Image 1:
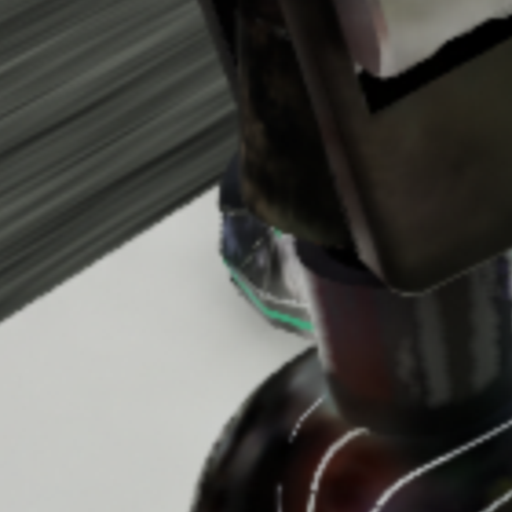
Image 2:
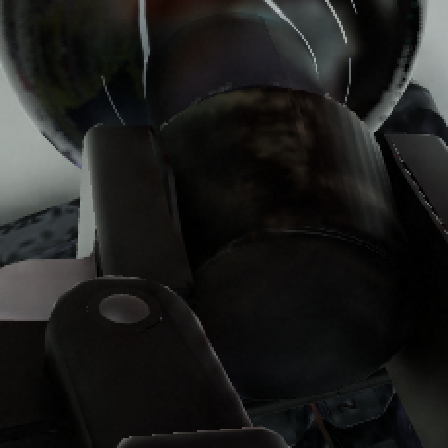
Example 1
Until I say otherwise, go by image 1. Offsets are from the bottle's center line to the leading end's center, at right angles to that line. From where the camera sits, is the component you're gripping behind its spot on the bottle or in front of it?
In front
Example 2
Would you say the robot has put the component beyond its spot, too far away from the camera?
No
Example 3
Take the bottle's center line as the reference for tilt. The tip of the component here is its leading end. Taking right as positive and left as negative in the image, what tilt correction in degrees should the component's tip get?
8°
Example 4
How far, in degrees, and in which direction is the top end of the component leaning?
8° to the right
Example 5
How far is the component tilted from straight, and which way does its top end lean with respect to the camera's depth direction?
3 degrees, top end away from the camera
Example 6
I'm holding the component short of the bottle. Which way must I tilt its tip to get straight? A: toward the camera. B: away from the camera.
B
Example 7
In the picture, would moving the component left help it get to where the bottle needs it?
No
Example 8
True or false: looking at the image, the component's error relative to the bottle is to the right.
False
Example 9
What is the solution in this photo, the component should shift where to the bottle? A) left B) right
B
